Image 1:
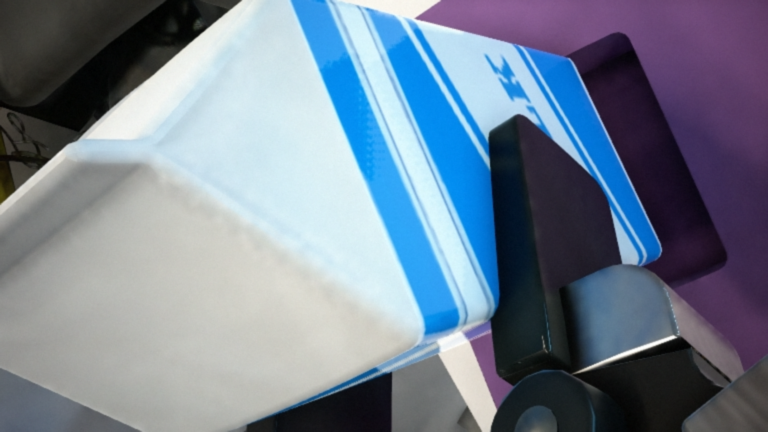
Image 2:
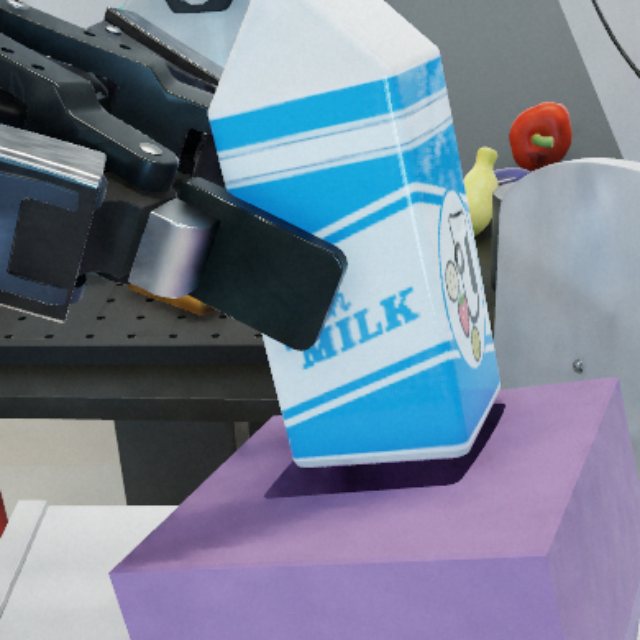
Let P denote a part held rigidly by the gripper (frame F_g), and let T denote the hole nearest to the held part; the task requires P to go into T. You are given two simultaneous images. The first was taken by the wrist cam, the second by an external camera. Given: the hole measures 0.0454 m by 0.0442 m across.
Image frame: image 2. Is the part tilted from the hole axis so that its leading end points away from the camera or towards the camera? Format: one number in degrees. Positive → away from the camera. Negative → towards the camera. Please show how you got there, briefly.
If it were straight, the part would be seen about 71° from end-on
It's seen about 69° from end-on
Its tail end leans 71 - 69 = 2° towards the camera, so its leading end points away from the camera
Answer: +2

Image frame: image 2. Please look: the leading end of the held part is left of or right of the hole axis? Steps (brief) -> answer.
Leading end at (401, 430), hole at (388, 448)
Gap along the axis ≈ 1.9 mm
Pushed straight in, it lands at (403, 437)
Its miss has a component of 17.6 px right
Scale that way ≈ 4.55 px/mm
Offset = 17.6 / 4.55 = 3.9 mm
Answer: right

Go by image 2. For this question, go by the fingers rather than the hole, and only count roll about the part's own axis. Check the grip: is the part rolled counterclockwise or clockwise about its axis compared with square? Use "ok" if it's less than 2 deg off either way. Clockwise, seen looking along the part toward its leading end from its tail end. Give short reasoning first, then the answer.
Across its leading end, its midline runs from (322, 436) to (486, 423)
Square in the fingers, that would run from (321, 436) to (487, 422)
So it's rolled about 1° clockwise
Answer: ok

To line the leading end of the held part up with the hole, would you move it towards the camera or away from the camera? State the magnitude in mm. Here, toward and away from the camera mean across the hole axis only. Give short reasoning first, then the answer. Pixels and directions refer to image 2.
Image 2: leading end at (401, 430), hole at (388, 448)
Image 1: leading end at (528, 198), hole at (563, 194)
Let g be the gap along the axis, d the offset away from image 2's camera, and s the offset to the right in image 2
s ≈ 3.9 mm
In image 2 it looks 3.3 mm out along the axis: 0.94 g + 0.34 d = 3.3
In image 1 it looks 6.2 mm out along the axis: 0.39 g + 0.76 d + 0.53 s = 6.2
Solving: g = 1.9 mm, d = 4.5 mm
Answer: towards, 4.5 mm

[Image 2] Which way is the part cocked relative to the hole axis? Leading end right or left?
left

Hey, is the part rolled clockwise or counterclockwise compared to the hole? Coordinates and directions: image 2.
counterclockwise

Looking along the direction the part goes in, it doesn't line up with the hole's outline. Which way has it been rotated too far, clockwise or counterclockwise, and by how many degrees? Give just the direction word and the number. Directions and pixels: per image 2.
counterclockwise 2
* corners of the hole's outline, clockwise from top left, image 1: (424, 134), (622, 23), (734, 269), (511, 346)
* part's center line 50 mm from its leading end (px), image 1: (370, 215)
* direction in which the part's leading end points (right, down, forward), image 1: [0.57, -0.06, 0.82]
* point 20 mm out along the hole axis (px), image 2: (366, 363)
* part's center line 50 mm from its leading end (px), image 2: (354, 212)
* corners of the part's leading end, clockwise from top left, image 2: (346, 405), (503, 391), (468, 459), (294, 471)
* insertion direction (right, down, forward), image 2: [0.27, 0.93, 0.26]
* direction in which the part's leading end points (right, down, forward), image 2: [0.24, 0.93, 0.29]
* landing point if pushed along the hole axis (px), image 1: (533, 197)
